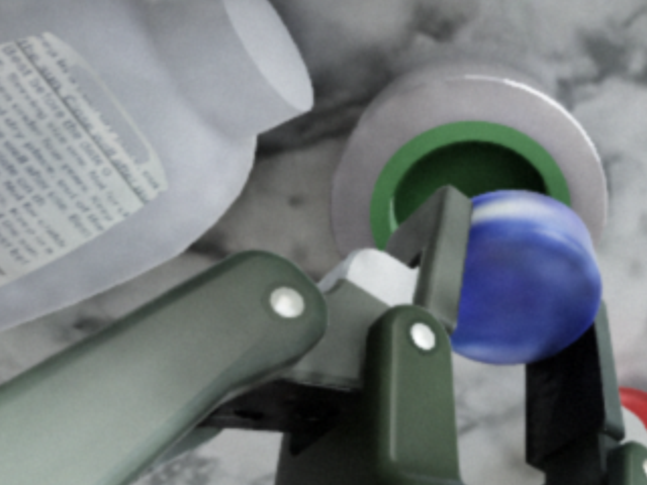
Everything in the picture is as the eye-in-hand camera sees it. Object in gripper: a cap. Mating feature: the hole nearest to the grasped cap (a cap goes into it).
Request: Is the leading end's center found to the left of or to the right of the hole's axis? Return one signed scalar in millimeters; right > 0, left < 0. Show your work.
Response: Leading end at (509, 260), hole at (472, 218)
Gap along the axis ≈ 19.7 mm
Pushed straight in, it lands at (500, 225)
Its miss has a component of 26.0 px right
Scale that way ≈ 3.8 px/mm
Offset = 26.0 / 3.8 = 6.8 mm
Answer: 6.8
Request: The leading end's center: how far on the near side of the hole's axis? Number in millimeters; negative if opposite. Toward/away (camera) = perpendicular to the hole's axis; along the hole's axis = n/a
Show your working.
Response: Leading end at (509, 260), hole at (472, 218)
Gap along the axis ≈ 19.7 mm
Pushed straight in, it lands at (500, 225)
Its miss has a component of 12.6 px to the far side
Scale that way ≈ 3.46 px/mm
Offset = 12.6 / 3.46 = 3.6 mm
Answer: -3.6
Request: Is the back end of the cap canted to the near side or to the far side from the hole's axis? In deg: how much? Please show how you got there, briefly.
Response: If it were straight, the cap would be seen about 29° from end-on
It's seen about 37° from end-on
Its back end leans 37 - 29 = 8° to the far side, so its leading end points to the near side
Answer: 8 degrees to the far side
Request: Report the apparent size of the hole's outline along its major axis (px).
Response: 163
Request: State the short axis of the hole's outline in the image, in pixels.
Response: 146
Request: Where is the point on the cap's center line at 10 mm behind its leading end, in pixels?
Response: (511, 288)
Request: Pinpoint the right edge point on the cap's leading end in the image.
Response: (592, 248)
